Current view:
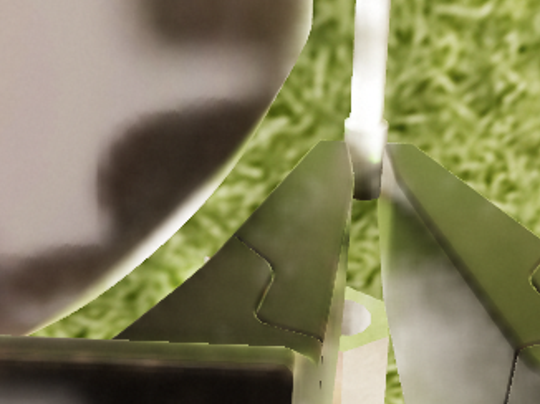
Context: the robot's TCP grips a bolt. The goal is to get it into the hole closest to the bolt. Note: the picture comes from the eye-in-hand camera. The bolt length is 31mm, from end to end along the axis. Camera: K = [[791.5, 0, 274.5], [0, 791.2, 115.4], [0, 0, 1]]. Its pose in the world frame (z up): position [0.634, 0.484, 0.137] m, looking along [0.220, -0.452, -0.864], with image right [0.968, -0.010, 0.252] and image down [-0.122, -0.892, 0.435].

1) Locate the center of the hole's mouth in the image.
(343, 317)

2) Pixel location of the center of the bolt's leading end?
(362, 189)

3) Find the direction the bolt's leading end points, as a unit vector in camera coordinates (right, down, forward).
[0.00, 0.91, 0.42]

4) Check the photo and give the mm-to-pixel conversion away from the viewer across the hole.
4.2

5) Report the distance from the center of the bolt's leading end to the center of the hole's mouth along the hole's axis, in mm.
26.9

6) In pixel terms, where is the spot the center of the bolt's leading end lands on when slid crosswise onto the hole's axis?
(349, 173)

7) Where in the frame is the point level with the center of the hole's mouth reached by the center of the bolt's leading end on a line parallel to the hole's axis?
(355, 336)

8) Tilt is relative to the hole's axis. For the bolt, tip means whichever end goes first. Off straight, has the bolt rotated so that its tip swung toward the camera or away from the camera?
Toward the camera

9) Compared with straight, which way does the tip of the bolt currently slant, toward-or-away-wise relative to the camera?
Toward the camera

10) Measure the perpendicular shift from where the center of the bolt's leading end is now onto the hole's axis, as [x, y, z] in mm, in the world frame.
[-0.3, 0.0, -4.7]

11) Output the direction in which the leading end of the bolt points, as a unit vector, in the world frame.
[-0.02, -1.00, 0.03]

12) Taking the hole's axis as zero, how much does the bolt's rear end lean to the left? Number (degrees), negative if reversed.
0

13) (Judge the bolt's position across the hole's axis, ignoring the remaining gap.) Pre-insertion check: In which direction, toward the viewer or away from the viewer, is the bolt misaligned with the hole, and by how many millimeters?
Toward the viewer, 4.3 mm

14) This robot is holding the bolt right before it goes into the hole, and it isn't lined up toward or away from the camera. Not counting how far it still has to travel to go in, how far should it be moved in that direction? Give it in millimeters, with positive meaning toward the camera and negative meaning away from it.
-4.3 mm

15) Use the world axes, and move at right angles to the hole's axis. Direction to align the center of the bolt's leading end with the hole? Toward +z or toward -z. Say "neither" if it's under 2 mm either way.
-z
